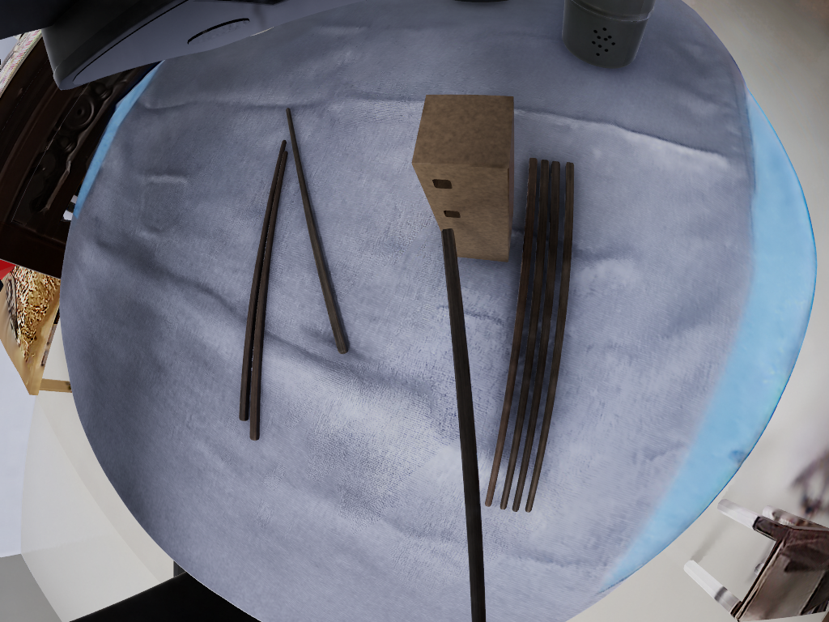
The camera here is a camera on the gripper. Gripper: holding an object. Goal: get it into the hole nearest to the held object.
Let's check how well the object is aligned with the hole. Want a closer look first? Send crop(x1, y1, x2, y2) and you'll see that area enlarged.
crop(380, 160, 510, 290)
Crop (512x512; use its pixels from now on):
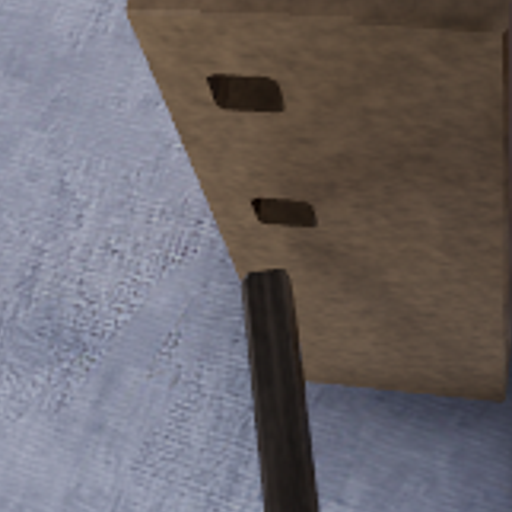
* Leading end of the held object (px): (266, 278)
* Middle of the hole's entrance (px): (284, 212)
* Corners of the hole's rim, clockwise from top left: (249, 196), (311, 201), (318, 228), (258, 223)
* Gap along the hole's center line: 13.1 mm
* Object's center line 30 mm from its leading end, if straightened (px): (230, 508)
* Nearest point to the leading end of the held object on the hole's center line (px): (271, 302)
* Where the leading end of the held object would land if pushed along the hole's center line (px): (280, 185)
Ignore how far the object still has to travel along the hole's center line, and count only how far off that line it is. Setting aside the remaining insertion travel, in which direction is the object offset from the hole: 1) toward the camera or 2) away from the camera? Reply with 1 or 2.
1
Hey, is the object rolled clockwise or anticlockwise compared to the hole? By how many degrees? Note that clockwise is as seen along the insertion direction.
Hard to tell from this view: somewhere between 9.0° clockwise and 21.0° anticlockwise. A closer look or another angle would help.
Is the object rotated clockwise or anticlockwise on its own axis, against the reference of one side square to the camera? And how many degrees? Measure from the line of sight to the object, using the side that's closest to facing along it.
Unclear from this view: somewhere between 18.0° clockwise and 12.0° anticlockwise. I'd look again from closer, or from another side.
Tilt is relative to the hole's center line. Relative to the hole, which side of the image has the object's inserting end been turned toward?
Left
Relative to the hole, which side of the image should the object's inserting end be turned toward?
Right
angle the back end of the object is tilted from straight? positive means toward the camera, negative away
+17.5°
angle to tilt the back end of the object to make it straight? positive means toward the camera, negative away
-17.5°
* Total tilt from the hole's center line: 21.2°
